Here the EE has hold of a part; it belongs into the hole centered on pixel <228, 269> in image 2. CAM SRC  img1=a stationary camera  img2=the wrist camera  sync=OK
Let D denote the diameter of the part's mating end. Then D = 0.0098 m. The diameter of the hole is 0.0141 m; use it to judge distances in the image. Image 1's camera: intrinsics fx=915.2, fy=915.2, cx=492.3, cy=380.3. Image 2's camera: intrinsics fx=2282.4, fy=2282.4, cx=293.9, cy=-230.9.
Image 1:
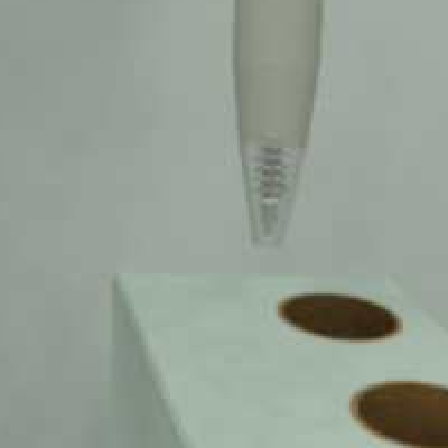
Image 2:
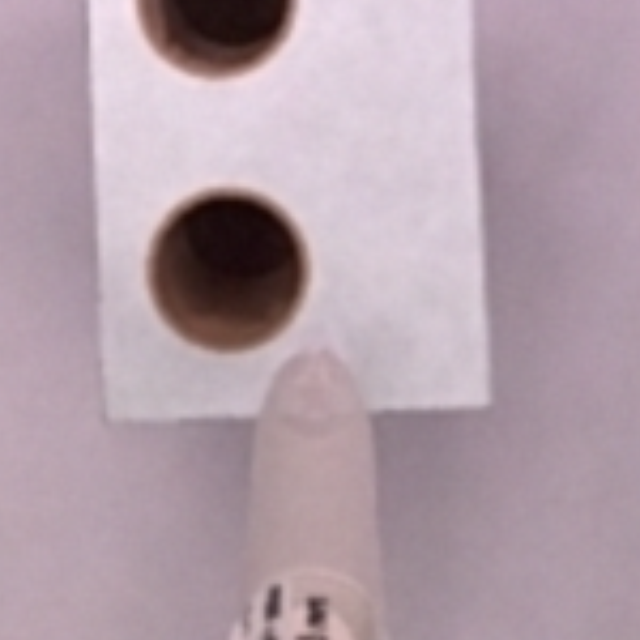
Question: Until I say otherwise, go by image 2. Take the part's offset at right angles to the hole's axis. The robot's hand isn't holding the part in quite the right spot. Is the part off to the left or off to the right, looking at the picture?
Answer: It's off to the right.
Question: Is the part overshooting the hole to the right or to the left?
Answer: right
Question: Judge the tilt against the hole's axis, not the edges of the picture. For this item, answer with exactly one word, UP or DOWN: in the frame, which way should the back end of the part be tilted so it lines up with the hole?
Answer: UP
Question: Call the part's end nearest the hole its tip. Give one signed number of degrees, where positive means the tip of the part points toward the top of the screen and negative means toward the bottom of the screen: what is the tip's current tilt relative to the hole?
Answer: 10
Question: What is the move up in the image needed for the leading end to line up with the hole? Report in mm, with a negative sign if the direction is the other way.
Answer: 6
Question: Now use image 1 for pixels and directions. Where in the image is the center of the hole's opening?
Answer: (340,316)
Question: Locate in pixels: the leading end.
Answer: (268,246)
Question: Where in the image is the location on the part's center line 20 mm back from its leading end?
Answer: (275,76)
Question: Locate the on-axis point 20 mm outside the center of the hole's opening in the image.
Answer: (361,157)
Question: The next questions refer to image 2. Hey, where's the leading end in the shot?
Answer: (314,343)
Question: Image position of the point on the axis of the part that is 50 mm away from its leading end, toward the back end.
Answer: (311,599)
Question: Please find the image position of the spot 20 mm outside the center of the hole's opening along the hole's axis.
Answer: (216,305)
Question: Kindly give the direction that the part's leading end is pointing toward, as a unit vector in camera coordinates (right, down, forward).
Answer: [0.01, -0.11, 0.99]
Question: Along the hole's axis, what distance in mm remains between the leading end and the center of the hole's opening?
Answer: 7 mm
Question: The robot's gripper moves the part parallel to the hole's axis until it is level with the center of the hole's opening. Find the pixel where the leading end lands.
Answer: (315,330)
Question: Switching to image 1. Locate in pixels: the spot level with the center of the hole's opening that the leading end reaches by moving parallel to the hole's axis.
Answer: (263,297)
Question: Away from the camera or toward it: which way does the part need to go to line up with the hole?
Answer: toward
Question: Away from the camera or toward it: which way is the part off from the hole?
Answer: away
